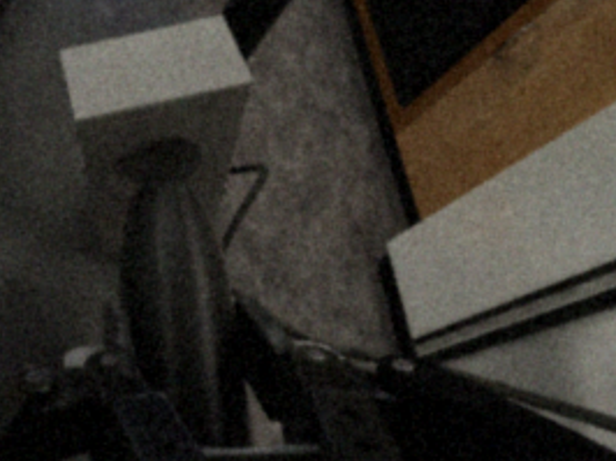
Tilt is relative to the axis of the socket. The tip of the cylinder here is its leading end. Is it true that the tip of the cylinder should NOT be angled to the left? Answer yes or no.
no
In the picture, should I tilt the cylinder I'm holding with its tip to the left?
Yes
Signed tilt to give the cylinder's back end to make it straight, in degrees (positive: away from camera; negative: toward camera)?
-4°
